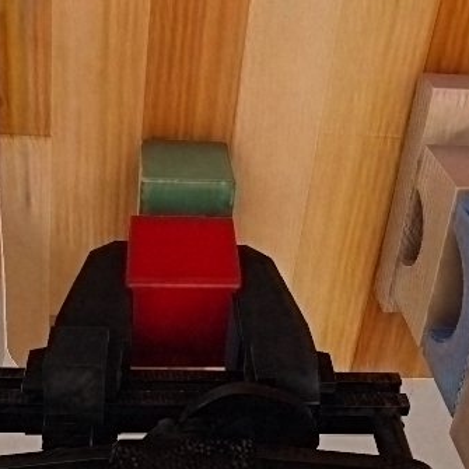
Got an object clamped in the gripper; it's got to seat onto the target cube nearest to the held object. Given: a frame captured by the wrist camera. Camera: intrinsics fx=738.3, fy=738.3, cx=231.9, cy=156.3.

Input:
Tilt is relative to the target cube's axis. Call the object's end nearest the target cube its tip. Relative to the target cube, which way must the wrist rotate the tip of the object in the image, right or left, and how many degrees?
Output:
Left, 2 degrees
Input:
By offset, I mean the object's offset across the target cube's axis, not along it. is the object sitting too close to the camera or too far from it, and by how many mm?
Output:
too close to the camera, 2.4 mm
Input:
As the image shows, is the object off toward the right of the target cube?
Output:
No
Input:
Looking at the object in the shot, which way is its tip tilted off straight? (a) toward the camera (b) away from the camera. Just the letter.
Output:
a
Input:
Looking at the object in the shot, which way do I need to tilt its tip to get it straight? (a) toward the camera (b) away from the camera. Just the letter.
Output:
b
